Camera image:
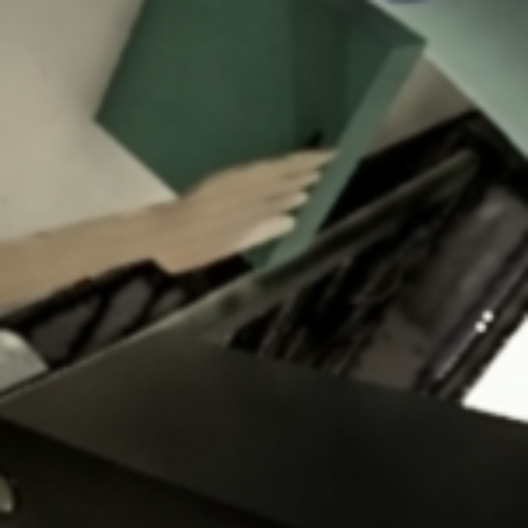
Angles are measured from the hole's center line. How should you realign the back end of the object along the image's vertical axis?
Tilt it down
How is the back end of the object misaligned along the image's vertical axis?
Tilted up
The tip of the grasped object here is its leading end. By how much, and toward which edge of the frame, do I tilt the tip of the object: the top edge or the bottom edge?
4° toward the top edge
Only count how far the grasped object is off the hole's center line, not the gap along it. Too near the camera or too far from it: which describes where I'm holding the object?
Too near the camera.
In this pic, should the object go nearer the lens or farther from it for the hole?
Farther
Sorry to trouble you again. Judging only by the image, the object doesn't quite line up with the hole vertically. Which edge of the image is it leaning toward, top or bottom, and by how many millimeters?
Bottom, 4.7 mm
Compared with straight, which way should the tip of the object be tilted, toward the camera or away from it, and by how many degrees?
Away from the camera, 2°
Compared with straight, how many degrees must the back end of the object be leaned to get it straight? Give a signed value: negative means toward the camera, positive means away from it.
-2°
